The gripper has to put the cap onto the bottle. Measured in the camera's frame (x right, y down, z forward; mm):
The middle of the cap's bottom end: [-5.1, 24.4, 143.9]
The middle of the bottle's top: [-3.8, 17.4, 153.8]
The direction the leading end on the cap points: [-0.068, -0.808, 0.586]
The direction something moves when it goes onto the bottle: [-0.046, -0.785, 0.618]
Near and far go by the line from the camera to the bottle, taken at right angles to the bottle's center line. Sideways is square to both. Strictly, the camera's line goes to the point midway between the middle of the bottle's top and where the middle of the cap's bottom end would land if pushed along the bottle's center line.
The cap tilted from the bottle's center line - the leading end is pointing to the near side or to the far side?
Near side
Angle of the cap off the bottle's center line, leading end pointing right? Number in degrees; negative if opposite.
-1.3
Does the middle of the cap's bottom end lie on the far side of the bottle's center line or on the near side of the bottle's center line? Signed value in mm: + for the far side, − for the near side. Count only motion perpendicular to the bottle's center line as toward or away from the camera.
-3.4
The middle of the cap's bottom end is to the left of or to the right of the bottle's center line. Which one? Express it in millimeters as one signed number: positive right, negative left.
-1.8
